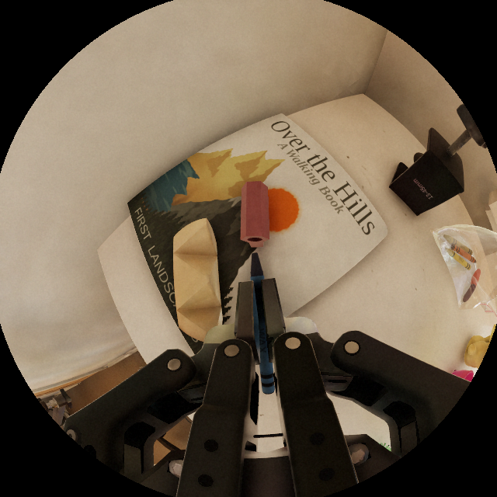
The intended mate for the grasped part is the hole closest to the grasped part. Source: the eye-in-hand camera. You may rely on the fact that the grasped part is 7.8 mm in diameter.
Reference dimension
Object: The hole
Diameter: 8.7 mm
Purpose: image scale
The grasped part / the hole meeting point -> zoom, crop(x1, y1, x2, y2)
crop(200, 210, 300, 310)
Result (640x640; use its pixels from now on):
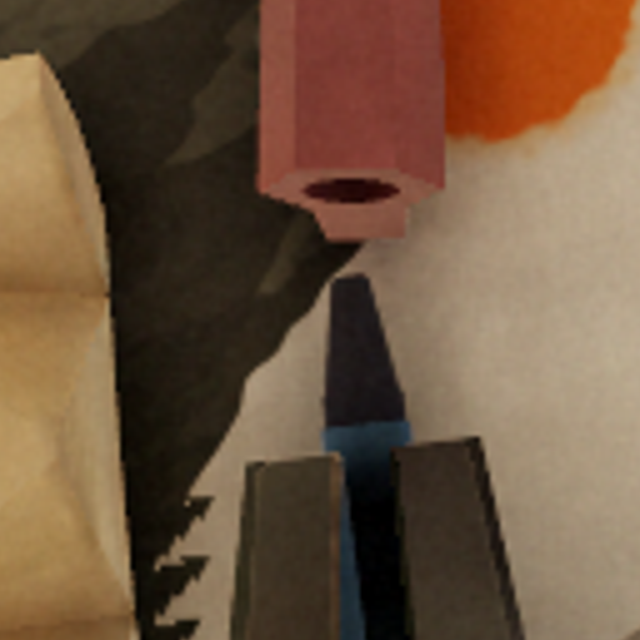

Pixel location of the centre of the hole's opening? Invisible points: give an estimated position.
x=351, y=191

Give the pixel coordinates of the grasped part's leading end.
x=349, y=276

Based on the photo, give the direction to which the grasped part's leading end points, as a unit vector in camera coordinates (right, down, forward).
[-0.10, -0.98, 0.19]

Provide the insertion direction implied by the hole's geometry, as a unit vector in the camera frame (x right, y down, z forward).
[0.01, -0.98, 0.20]

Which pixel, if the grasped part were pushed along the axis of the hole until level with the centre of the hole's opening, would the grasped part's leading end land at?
x=349, y=186

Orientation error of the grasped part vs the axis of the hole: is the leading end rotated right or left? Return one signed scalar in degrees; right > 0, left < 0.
-6

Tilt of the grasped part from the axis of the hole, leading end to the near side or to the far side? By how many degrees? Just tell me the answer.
Near side, 1°

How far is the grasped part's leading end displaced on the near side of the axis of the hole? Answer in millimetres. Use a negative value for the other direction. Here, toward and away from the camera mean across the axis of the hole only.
1.7

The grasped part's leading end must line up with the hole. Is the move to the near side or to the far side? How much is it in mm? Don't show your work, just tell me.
Far side, 1.7 mm
